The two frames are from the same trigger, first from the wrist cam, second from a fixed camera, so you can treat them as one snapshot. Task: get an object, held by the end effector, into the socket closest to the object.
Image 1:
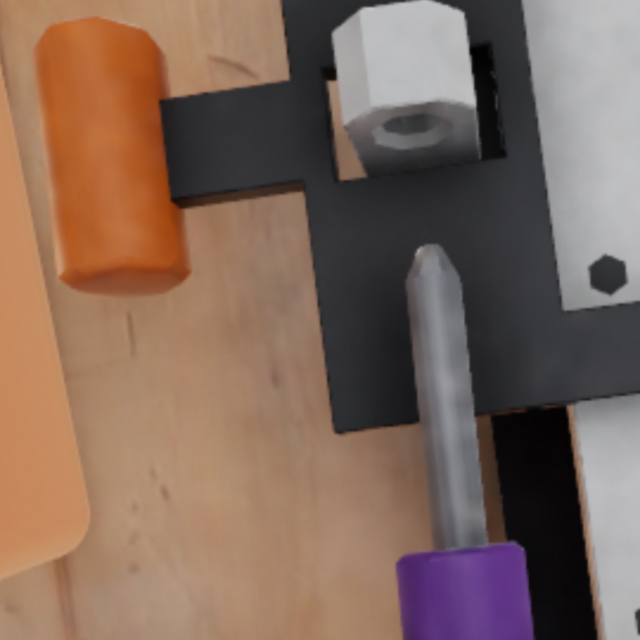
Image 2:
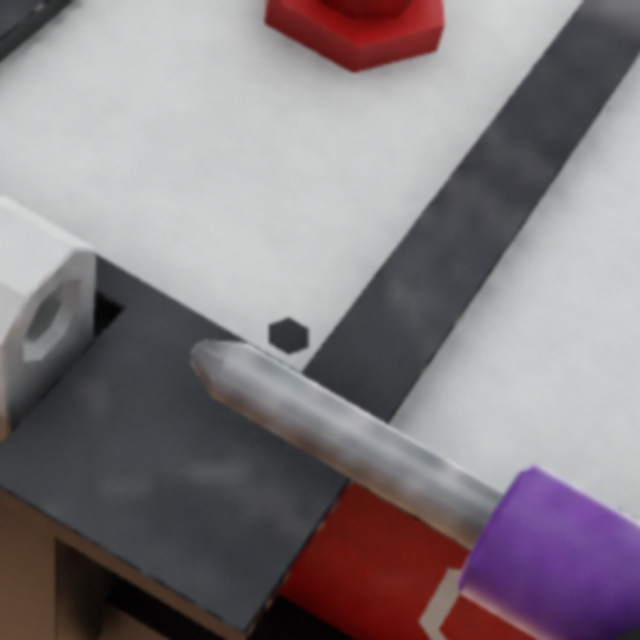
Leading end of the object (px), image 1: (429, 247)
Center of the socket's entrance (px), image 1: (413, 131)
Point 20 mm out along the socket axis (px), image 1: (434, 291)
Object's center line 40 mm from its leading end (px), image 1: (465, 600)
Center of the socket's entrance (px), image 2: (52, 319)
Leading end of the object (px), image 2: (196, 350)
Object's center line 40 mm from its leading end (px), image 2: (542, 552)
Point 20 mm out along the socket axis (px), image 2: (211, 414)
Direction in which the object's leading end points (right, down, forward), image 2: [-0.86, -0.50, 0.12]
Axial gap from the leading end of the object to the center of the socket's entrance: 17 mm
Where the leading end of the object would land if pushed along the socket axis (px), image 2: (56, 267)
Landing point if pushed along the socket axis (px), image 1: (411, 102)
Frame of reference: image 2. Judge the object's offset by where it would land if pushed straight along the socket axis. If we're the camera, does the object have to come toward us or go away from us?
away from us
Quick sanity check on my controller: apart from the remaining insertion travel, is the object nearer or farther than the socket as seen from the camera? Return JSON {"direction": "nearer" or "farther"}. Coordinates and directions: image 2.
{"direction": "nearer"}
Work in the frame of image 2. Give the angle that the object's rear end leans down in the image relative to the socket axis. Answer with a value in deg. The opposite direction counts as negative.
-0.3
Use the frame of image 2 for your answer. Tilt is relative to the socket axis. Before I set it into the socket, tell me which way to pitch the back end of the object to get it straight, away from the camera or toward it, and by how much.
Away from the camera by 3.0°
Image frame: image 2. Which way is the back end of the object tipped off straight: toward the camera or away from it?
The back end is tipped toward the camera.
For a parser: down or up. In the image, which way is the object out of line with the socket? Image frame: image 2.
up
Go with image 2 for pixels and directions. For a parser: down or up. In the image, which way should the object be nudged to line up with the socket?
down
